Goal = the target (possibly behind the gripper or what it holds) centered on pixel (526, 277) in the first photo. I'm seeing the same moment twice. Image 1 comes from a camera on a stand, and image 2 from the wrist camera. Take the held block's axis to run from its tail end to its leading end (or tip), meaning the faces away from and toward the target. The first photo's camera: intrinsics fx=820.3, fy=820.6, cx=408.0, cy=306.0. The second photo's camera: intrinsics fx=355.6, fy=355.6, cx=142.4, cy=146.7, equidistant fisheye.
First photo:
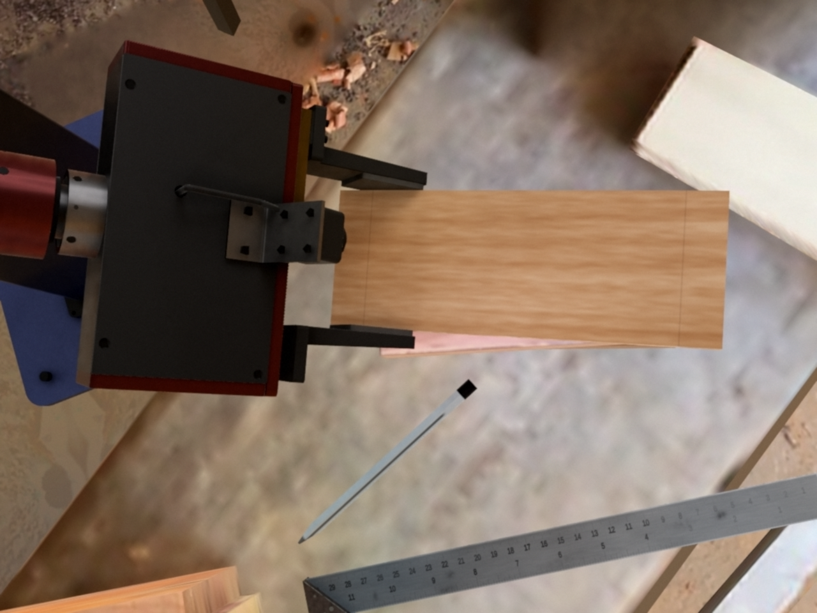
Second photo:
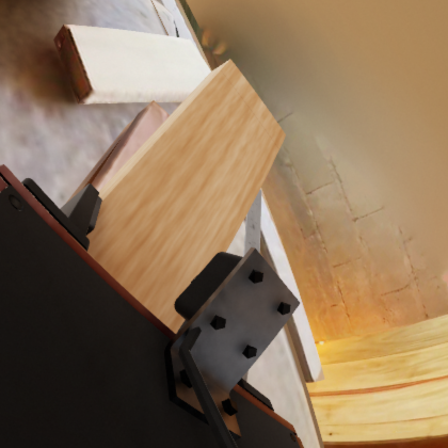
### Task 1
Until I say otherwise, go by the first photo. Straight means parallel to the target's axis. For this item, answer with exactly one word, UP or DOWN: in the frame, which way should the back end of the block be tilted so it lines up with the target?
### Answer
UP
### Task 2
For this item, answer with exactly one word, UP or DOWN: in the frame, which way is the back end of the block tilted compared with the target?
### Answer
DOWN
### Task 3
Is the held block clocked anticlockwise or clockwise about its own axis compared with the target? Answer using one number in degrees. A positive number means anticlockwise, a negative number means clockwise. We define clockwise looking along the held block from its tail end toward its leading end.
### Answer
-8
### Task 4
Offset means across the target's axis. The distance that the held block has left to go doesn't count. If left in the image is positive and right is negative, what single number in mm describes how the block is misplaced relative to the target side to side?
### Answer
+0.9 mm
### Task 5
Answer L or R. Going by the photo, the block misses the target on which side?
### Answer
L
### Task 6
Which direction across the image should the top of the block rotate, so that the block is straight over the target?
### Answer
Right
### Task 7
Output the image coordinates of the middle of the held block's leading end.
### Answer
(523, 268)
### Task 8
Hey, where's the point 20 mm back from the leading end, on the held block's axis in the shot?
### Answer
(516, 263)
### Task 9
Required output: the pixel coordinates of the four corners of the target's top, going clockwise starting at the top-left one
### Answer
(373, 222), (677, 196), (691, 338), (379, 356)
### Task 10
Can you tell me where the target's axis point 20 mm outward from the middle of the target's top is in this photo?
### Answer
(525, 272)
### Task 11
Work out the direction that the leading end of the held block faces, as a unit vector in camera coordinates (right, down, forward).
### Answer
[0.32, 0.07, 0.94]
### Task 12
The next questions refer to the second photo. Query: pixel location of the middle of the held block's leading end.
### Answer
(179, 192)
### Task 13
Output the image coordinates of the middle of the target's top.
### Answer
(152, 206)
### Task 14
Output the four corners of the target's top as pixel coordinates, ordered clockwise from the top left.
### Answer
(153, 99), (218, 161), (149, 350), (38, 279)
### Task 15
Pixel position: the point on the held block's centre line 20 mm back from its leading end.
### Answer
(200, 185)
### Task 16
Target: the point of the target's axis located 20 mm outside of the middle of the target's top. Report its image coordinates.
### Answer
(170, 197)
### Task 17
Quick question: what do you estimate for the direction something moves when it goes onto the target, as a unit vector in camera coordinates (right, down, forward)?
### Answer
[-0.58, 0.43, 0.69]
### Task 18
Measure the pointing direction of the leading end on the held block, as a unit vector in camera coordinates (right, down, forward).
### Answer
[-0.54, 0.29, 0.79]
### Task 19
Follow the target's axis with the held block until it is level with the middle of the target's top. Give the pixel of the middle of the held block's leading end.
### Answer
(150, 207)
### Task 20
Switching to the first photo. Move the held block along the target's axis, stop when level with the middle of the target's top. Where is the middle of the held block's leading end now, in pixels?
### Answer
(524, 276)
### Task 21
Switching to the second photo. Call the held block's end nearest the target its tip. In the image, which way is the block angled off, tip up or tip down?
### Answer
Tip up
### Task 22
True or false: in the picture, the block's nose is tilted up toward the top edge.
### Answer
True
